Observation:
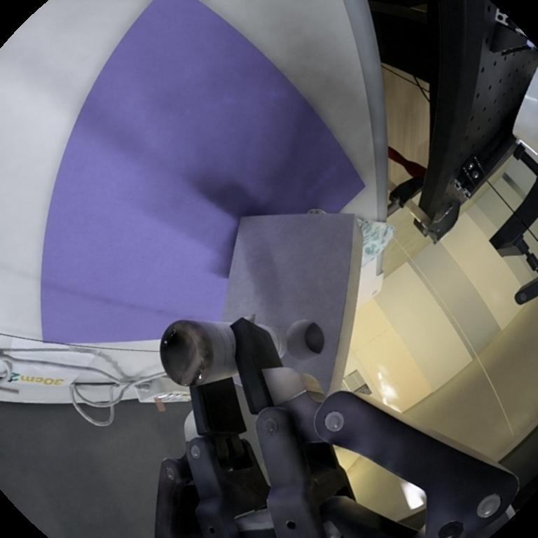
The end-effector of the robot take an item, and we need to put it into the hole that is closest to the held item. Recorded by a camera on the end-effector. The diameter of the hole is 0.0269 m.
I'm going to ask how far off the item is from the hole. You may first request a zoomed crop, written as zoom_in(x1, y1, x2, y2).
zoom_in(120, 200, 360, 440)
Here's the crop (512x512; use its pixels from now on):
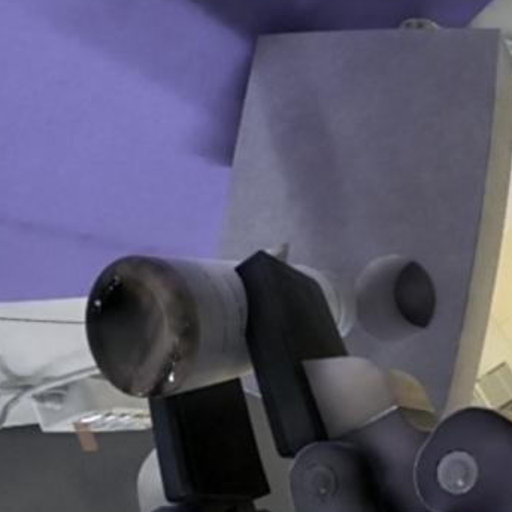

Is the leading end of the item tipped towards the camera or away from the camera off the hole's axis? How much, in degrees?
5 deg away

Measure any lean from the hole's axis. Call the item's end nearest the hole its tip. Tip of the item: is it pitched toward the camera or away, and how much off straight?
Away, 5°

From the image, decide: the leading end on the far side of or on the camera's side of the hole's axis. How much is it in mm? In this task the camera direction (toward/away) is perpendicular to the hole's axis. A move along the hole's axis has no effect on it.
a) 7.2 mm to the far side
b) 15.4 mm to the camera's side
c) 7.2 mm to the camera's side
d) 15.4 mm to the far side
d

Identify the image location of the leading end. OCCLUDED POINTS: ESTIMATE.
(324, 306)

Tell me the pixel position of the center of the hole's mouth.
(392, 299)

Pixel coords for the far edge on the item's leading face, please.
(291, 311)

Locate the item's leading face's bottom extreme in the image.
(329, 342)

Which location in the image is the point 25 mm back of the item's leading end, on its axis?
(283, 312)

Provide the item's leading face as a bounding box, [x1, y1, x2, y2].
[291, 270, 358, 342]

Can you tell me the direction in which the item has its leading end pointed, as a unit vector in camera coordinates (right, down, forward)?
[0.41, 0.23, 0.88]

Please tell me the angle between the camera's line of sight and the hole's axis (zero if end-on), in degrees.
21

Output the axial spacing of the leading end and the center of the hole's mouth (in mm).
15.3

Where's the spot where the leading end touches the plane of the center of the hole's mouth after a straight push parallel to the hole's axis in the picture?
(347, 303)
